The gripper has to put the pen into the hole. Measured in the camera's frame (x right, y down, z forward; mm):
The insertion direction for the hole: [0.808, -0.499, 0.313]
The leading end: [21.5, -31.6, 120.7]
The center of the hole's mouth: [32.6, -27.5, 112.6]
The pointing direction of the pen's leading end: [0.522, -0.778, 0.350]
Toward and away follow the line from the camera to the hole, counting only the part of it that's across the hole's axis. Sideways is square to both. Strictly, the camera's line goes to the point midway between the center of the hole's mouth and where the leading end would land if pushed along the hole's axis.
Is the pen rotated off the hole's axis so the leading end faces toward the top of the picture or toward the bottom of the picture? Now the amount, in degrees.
Up, 22°
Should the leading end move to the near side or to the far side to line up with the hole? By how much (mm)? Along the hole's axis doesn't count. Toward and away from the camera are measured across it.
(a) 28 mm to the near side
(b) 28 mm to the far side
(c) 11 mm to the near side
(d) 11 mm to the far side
c
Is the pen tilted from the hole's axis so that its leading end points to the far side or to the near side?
Far side
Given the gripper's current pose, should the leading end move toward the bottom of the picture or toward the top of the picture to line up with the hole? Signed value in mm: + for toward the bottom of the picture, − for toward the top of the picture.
8
